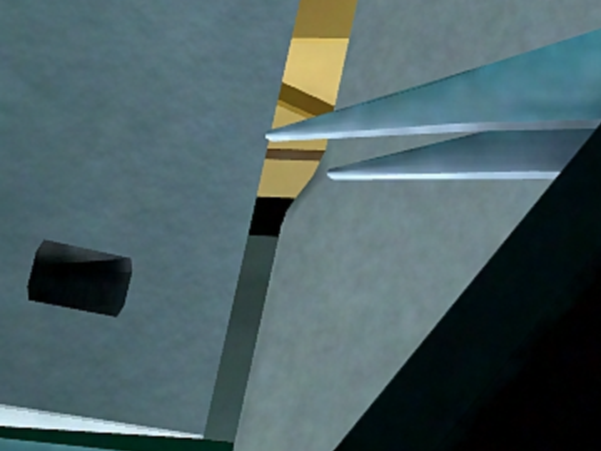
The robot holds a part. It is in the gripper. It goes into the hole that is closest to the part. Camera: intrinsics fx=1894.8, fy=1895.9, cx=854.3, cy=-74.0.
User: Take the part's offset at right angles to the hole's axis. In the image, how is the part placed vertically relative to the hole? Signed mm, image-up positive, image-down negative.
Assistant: +7.4 mm
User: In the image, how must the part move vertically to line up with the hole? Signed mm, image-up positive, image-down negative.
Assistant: -7.4 mm
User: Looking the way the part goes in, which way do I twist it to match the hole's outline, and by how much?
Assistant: Counterclockwise, 16°
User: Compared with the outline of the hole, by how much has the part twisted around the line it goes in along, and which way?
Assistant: Clockwise, 16°.
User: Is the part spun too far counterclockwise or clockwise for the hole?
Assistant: Clockwise
